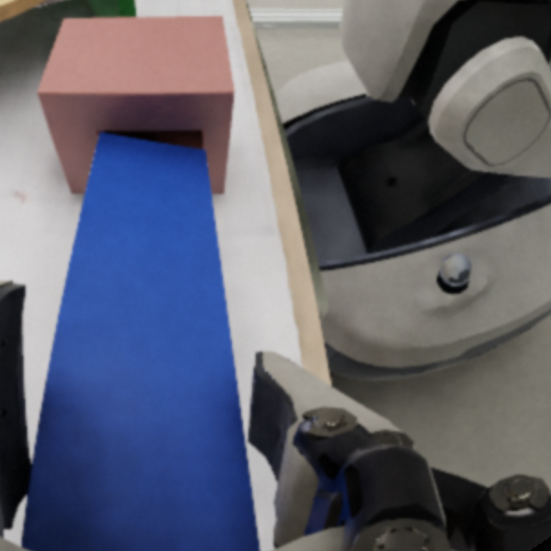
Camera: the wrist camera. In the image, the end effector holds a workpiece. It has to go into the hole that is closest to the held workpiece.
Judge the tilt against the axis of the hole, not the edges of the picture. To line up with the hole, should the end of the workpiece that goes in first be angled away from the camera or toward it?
toward
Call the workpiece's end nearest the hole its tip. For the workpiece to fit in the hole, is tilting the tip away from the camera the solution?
No
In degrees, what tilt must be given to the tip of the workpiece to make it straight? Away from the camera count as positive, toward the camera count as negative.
-15°
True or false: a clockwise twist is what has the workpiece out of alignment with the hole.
True
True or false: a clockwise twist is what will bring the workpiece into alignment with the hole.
False
